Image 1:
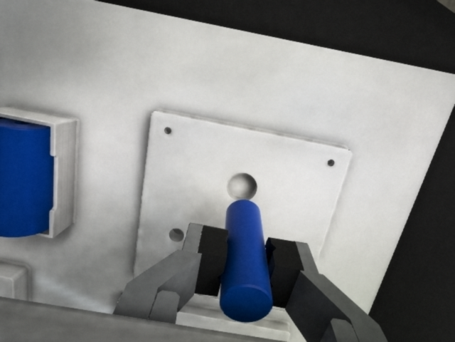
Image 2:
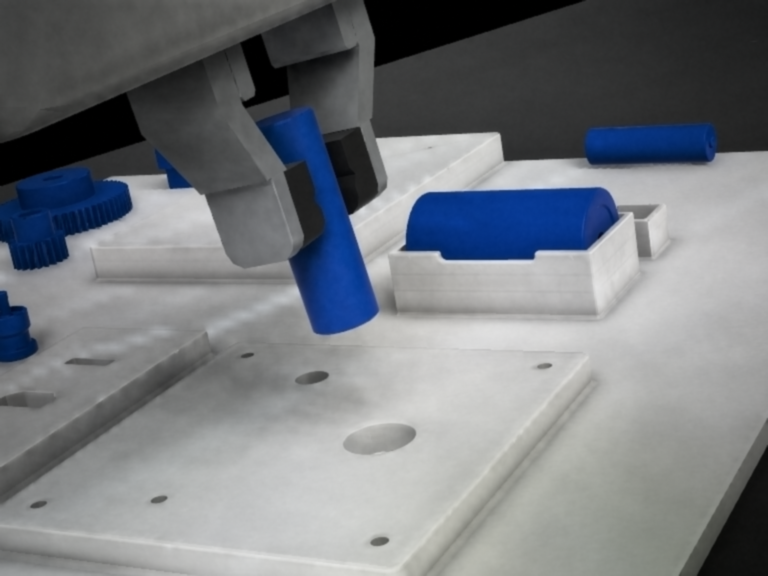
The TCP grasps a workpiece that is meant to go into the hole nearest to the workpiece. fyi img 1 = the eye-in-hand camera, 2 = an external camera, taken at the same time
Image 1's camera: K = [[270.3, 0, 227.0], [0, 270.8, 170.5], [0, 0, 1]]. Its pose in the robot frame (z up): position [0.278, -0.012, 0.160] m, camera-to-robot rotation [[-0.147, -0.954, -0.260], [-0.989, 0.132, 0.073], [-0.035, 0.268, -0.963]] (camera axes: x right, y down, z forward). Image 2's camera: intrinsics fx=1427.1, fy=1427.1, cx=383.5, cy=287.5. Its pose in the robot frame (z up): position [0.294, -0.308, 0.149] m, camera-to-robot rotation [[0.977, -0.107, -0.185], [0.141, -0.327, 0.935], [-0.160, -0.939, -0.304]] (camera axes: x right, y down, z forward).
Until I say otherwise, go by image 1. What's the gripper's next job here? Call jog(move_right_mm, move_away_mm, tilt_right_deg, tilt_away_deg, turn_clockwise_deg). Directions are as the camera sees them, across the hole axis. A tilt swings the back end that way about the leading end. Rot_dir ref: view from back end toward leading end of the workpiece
jog(-0.1, -2.8, 1, -9, 0)
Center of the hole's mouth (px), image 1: [241, 187]
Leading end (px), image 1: [243, 214]
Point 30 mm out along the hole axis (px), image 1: [242, 208]
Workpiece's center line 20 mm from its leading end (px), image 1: [244, 242]
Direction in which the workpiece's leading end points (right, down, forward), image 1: [0.03, -0.41, 0.91]
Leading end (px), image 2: [346, 321]
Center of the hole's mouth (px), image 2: [379, 437]
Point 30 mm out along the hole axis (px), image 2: [358, 318]
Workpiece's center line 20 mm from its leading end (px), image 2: [319, 240]
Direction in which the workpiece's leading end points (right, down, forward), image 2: [0.30, 0.92, 0.25]
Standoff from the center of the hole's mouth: 29.5 mm
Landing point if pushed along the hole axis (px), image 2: [367, 438]
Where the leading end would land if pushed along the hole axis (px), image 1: [242, 192]
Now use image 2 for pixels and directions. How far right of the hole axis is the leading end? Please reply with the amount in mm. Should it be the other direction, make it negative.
-2.7
